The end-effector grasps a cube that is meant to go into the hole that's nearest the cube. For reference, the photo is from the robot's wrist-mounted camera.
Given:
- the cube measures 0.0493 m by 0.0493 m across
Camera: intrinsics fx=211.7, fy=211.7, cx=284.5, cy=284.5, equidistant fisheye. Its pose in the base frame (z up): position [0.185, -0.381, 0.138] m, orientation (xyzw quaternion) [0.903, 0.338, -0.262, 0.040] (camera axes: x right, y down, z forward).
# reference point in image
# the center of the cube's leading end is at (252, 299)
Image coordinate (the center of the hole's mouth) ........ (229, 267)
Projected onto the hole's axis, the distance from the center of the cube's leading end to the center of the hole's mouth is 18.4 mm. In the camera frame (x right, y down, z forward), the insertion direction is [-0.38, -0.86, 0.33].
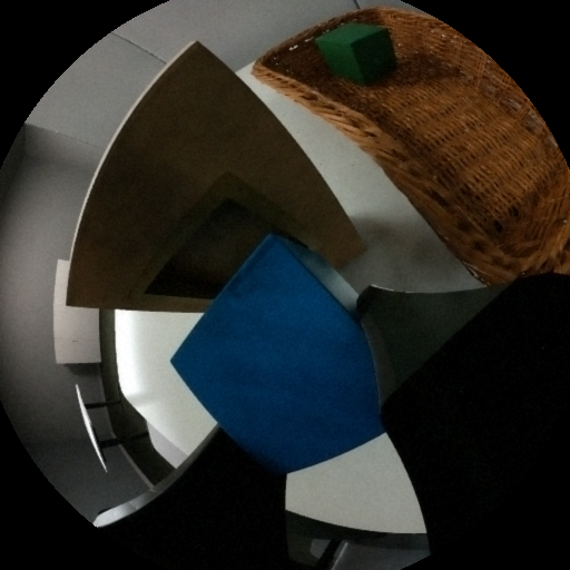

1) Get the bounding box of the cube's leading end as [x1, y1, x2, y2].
[168, 230, 317, 361]
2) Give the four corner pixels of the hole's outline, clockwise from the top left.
(227, 196), (310, 247), (232, 301), (143, 293)
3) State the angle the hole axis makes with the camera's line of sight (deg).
61
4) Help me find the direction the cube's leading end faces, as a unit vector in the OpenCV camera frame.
[-0.66, -0.72, 0.20]
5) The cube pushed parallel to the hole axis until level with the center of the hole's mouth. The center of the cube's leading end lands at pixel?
(236, 255)
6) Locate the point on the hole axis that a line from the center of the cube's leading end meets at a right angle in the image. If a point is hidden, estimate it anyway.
(244, 309)
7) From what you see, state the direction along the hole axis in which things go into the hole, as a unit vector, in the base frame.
[-0.93, 0.36, 0.00]
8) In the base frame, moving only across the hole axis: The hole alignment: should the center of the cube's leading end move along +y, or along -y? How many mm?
7.2 mm -y
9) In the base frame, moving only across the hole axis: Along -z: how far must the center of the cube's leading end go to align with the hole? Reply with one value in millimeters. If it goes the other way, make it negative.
3.6
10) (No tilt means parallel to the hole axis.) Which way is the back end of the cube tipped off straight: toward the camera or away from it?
The back end is tipped away from the camera.
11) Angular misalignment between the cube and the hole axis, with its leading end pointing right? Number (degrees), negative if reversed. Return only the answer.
-19
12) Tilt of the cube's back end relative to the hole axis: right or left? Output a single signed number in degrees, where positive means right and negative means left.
19
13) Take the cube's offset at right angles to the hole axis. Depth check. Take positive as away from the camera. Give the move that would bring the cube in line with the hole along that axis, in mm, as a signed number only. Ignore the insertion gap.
+7.5
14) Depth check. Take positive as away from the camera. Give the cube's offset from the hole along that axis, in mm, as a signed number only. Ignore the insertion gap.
-7.5
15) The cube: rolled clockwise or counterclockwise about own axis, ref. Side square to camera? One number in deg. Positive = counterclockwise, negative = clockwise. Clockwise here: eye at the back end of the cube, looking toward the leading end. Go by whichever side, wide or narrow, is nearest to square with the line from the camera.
26
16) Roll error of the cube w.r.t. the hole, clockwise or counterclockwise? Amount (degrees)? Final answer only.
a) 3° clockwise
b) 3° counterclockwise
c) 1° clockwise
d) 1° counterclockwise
a
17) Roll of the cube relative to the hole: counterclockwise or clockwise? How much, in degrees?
3° clockwise
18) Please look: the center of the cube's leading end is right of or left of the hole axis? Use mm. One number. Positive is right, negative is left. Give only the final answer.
4.1
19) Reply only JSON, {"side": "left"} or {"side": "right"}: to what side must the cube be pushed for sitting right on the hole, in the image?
{"side": "left"}
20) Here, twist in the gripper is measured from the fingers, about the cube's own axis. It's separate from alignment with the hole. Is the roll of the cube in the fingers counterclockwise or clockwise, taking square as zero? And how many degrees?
1° clockwise
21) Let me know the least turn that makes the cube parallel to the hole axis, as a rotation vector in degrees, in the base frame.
[-5, -13, -14]
